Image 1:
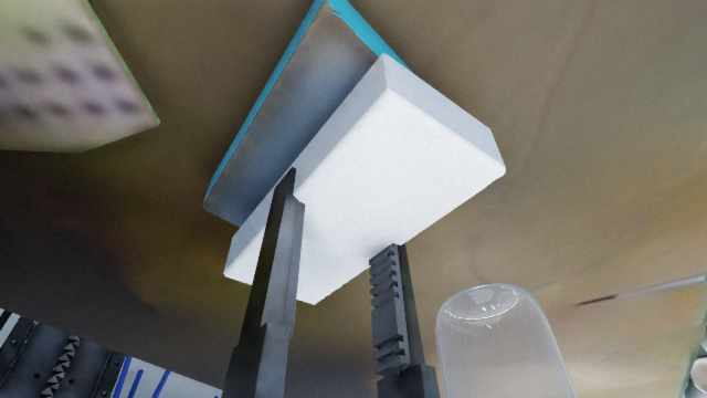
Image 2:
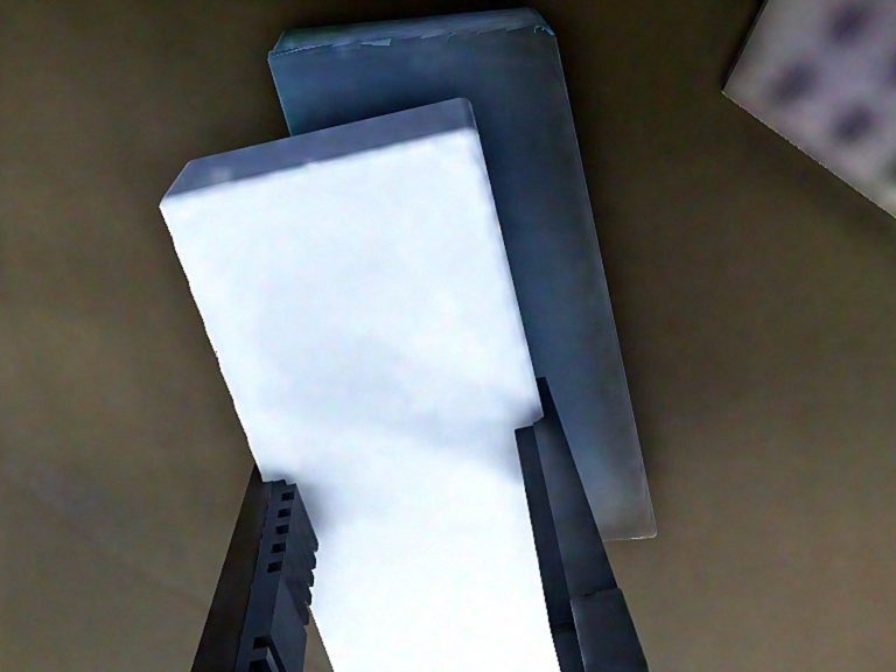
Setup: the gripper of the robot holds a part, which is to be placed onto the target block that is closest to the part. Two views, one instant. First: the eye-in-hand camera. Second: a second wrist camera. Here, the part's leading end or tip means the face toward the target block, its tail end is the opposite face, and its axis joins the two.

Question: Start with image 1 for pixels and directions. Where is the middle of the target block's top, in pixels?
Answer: (298, 163)

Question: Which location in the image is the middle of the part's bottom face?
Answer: (342, 193)

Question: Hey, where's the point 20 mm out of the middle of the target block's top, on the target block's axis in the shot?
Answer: (293, 200)

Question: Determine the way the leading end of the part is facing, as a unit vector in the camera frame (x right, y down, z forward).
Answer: [-0.01, -0.75, 0.67]

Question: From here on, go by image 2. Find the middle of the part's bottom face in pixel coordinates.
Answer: (408, 420)

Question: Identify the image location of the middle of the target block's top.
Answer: (485, 328)

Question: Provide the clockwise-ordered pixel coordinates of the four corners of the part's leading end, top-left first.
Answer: (175, 164), (468, 91), (590, 618), (365, 665)

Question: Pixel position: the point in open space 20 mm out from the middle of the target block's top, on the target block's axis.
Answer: (495, 384)

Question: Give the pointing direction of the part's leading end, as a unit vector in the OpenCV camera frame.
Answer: [-0.04, -0.44, 0.90]

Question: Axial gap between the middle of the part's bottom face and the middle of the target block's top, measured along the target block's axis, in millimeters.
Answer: 13 mm

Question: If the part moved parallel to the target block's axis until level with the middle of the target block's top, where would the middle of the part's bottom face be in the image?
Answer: (408, 382)

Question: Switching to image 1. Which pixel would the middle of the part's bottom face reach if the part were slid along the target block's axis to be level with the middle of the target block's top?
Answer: (342, 170)

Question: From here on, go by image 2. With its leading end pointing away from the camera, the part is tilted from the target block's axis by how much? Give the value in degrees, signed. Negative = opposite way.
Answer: 1

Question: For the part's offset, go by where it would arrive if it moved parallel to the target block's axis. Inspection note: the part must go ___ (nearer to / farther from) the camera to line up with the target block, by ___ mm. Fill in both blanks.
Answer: Nearer to, 10 mm

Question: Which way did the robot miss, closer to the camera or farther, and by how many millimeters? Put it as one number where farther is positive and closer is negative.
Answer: +10 mm

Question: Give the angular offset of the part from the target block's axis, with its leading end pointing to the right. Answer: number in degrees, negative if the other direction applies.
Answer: 0

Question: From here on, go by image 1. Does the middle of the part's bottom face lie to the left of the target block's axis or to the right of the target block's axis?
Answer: right
